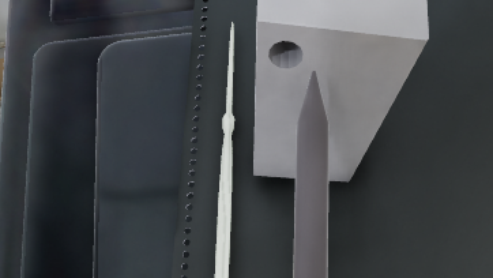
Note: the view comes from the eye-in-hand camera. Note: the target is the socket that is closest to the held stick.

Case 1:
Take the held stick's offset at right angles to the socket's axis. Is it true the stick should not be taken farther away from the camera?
No

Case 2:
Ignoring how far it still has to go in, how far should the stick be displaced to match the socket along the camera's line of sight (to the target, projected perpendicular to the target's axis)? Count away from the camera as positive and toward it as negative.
+7.6 mm

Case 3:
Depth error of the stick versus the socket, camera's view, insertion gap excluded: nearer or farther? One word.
nearer

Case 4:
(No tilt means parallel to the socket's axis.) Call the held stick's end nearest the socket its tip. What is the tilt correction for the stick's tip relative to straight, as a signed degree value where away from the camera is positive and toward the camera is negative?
+4°

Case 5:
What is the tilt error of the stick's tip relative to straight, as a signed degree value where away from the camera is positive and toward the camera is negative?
-4°

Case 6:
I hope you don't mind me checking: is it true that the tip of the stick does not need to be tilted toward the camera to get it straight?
Yes

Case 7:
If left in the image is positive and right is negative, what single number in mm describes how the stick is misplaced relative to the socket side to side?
-7.6 mm

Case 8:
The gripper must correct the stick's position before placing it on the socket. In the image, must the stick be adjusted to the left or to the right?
To the left

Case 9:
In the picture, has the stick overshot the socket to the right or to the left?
It has overshot to the right.
